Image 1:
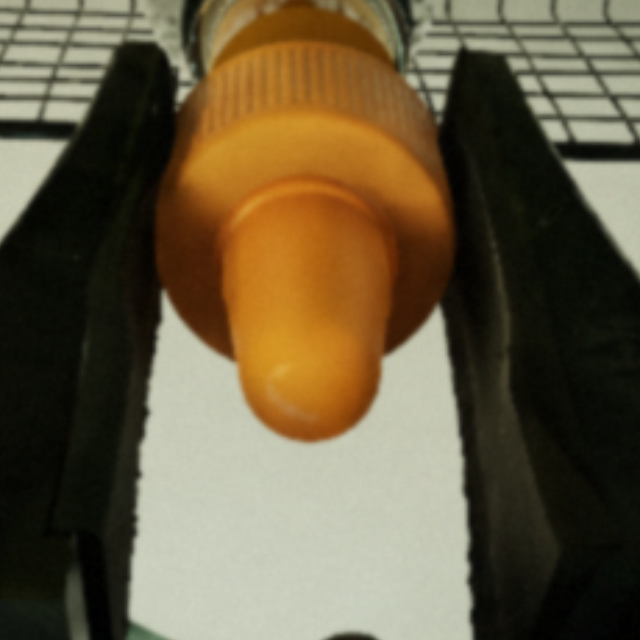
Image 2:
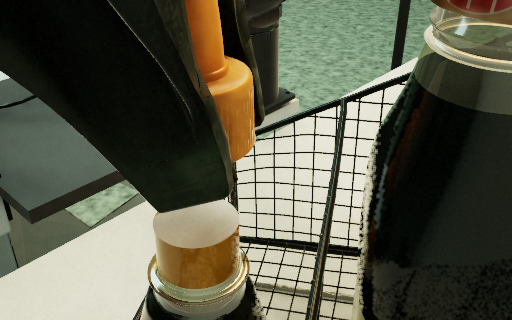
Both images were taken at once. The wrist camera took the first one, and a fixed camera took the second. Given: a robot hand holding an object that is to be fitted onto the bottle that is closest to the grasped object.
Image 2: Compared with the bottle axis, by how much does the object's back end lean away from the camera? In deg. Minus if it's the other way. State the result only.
1
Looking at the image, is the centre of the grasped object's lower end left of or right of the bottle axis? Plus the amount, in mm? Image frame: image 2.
Right, 1.7 mm
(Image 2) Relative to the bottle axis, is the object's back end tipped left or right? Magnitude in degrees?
0°
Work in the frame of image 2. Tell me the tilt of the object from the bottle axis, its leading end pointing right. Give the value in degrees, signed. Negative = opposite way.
0
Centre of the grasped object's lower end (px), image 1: (302, 173)
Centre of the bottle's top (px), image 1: (303, 100)
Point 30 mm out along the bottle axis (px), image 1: (312, 198)
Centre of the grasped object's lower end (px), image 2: (197, 140)
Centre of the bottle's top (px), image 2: (196, 220)
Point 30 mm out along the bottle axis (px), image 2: (190, 130)
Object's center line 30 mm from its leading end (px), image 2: (190, 33)
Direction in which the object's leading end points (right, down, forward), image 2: [0.00, 0.85, 0.52]
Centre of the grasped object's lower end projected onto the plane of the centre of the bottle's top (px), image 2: (201, 218)
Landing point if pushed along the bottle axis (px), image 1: (295, 89)
